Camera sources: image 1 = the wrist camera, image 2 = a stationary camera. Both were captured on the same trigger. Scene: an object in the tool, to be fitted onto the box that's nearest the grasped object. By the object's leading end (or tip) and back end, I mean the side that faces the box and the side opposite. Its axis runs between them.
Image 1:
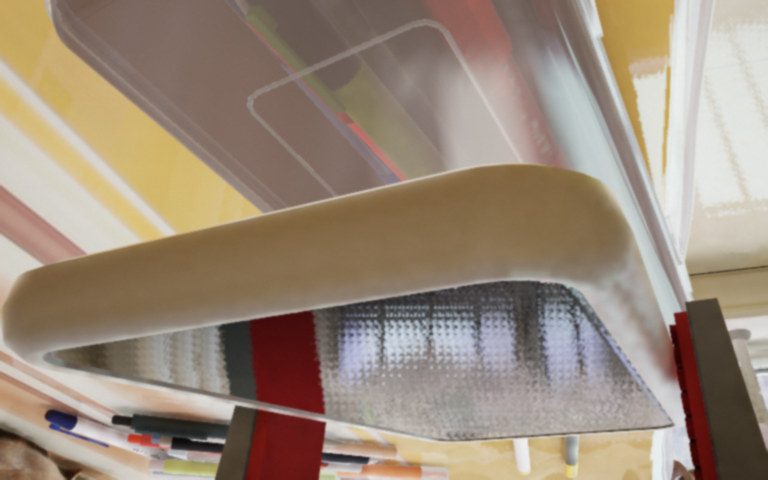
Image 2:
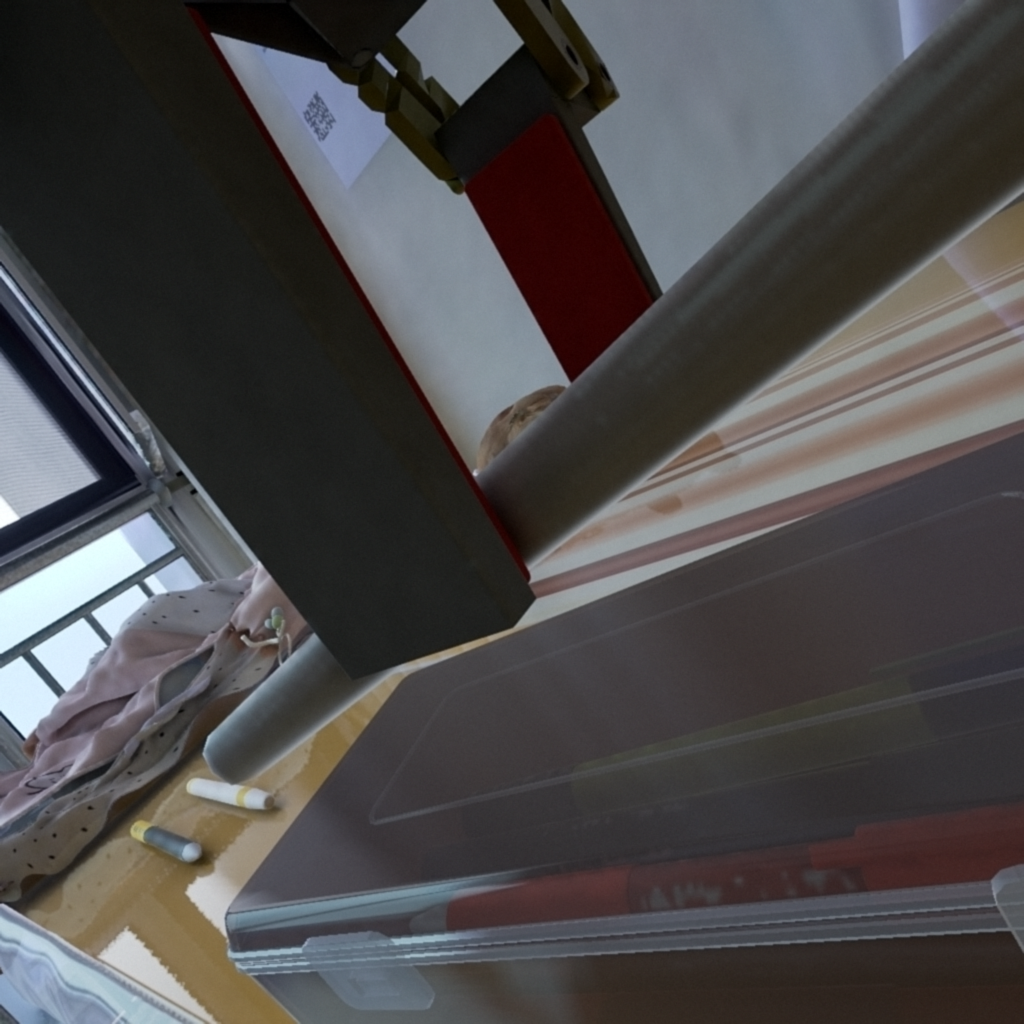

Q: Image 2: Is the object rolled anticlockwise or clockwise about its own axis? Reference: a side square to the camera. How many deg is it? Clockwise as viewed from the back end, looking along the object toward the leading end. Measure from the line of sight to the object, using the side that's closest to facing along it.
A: Clockwise, 29°
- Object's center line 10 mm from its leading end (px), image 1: (470, 403)
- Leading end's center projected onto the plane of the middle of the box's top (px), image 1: (458, 209)
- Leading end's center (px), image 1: (467, 351)
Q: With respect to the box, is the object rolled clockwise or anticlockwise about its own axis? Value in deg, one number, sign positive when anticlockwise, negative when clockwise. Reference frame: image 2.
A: -3
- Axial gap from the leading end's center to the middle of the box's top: 34.4 mm
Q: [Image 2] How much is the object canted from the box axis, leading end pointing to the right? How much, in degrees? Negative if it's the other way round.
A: 9
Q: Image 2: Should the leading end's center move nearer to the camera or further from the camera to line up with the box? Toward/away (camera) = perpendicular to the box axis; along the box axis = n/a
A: Further
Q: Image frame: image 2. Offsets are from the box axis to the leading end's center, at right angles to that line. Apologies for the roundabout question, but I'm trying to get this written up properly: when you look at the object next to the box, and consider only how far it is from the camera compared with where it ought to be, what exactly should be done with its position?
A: Move it farther from the camera
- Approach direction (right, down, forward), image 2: [0.55, 0.82, 0.18]
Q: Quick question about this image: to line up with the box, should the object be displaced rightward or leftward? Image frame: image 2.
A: It should be displaced leftward.
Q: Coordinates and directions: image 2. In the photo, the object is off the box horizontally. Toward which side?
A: The right side
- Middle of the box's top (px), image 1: (467, 236)
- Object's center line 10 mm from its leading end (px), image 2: (548, 435)
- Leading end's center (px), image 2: (592, 485)
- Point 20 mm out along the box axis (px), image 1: (472, 312)
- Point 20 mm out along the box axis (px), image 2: (587, 578)
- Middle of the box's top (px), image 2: (648, 671)
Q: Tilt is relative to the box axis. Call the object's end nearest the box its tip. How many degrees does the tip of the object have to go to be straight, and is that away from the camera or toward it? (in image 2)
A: 9°, away from the camera
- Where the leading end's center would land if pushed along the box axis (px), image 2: (705, 662)
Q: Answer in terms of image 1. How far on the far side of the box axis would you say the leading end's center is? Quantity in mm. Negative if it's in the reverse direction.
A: -11.1
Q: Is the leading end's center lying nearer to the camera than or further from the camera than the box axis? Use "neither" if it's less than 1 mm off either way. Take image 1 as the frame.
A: Nearer
